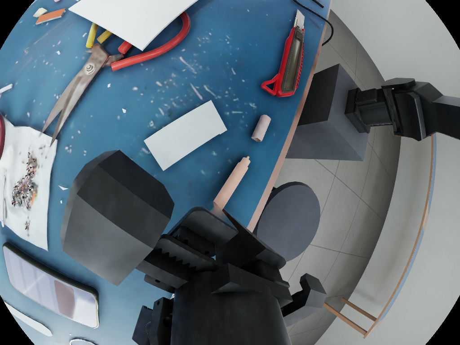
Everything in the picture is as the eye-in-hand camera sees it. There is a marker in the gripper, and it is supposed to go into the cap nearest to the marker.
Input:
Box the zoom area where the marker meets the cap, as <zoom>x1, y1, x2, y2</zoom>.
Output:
<zoom>190, 120, 290, 220</zoom>
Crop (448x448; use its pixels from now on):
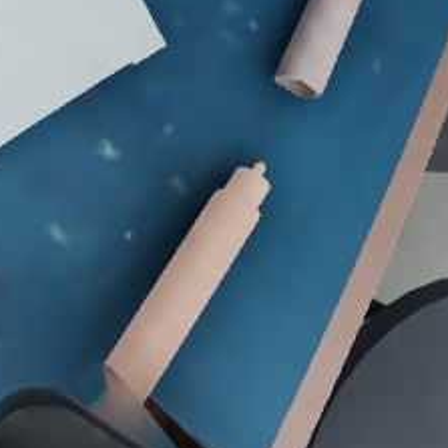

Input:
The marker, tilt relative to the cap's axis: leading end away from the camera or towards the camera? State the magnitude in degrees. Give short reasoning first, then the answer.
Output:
If it were straight, the marker would be seen about 78° from end-on
It's seen about 65° from end-on
Its rear end leans 78 - 65 = 13° towards the camera, so its leading end points away from the camera
So: away, 13°

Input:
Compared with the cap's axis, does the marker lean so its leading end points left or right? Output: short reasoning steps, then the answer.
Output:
Leading end at (262, 163)
50 mm back along its center line: (150, 340)
If it were straight, that would be at (175, 357)
The difference has a component of 27.8 px left
At about 4.45 px/mm, that's 27.8 / 4.45 = 6.2 mm
Its rear end leans asin(6.2 / 50) = 7° that way, so its leading end points right
So: right
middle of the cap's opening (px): (297, 87)
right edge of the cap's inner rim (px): (315, 95)
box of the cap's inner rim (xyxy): [278, 77, 315, 96]
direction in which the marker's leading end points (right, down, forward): [0.52, -0.80, 0.30]
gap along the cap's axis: 20.1 mm
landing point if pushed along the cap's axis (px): (295, 89)
